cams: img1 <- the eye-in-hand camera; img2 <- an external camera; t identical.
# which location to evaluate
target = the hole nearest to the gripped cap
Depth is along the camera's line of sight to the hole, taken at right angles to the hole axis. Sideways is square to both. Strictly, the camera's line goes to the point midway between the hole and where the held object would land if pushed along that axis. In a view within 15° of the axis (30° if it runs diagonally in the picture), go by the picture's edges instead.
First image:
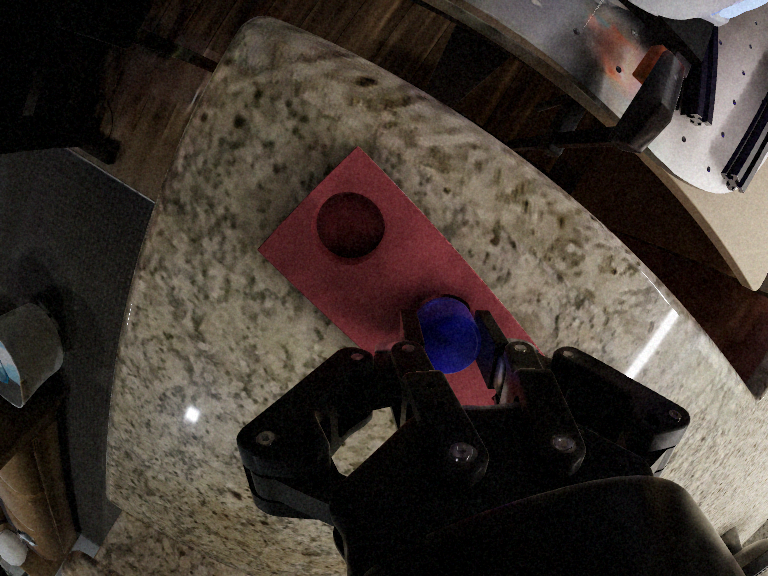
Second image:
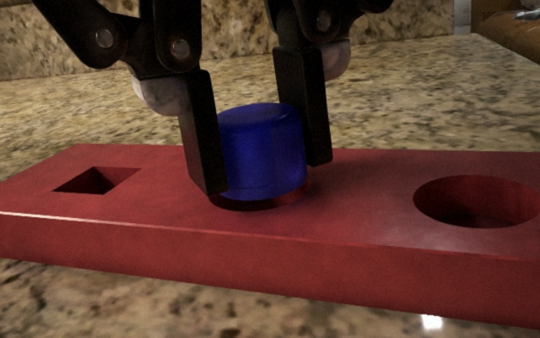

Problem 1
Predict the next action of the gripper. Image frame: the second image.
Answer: It's lined up and straight, so push it straight in.
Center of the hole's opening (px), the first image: (442, 326)
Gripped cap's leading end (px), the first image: (442, 325)
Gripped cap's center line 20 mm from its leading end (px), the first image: (448, 344)
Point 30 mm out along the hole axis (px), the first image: (452, 355)
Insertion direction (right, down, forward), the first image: [0.01, -0.32, 0.95]
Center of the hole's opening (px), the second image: (259, 187)
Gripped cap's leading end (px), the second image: (262, 180)
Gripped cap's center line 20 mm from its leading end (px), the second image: (253, 123)
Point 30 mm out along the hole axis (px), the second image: (247, 101)
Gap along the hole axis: 3 mm
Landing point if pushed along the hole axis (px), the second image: (263, 188)
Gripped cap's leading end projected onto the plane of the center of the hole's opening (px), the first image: (441, 323)
